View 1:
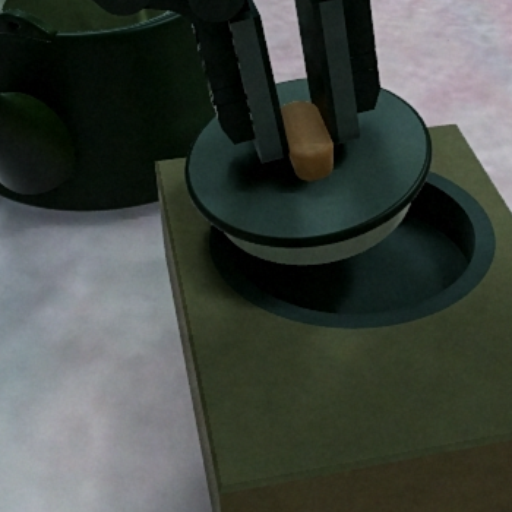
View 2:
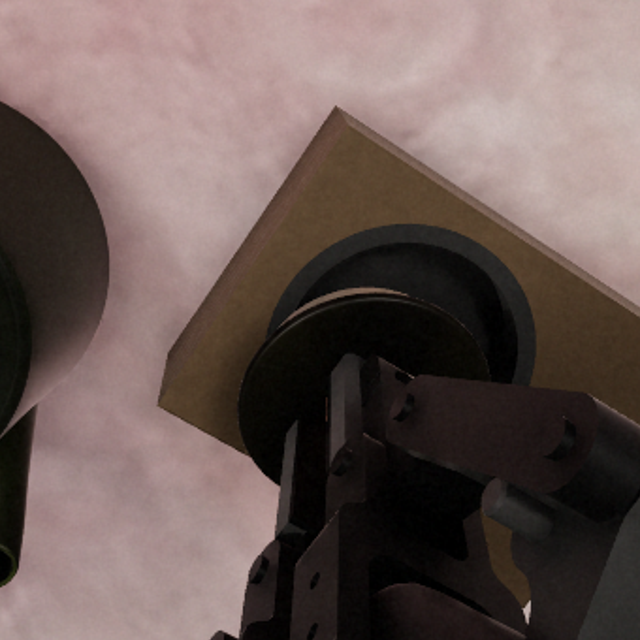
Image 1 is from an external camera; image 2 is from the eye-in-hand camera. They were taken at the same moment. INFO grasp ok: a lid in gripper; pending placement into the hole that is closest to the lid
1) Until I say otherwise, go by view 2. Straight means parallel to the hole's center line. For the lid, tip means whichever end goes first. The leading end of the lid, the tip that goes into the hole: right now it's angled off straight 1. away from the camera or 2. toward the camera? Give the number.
2
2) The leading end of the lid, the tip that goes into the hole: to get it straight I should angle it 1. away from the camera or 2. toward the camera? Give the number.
1
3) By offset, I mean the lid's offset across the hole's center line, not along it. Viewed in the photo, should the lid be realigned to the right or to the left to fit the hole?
Right
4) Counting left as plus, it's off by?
11.6 mm
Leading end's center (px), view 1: [314, 193]
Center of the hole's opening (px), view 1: [352, 233]
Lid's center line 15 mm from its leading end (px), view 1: [306, 147]
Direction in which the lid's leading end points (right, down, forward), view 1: [0.09, 0.72, 0.69]
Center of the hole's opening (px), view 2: [401, 356]
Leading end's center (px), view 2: [358, 373]
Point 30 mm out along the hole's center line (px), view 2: [424, 413]
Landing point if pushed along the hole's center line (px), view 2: [355, 361]
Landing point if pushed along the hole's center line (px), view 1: [314, 216]
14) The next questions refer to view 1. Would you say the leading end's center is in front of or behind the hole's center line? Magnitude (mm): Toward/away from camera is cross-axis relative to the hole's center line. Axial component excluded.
7.4 mm behind
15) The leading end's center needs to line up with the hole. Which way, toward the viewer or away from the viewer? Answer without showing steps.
Toward
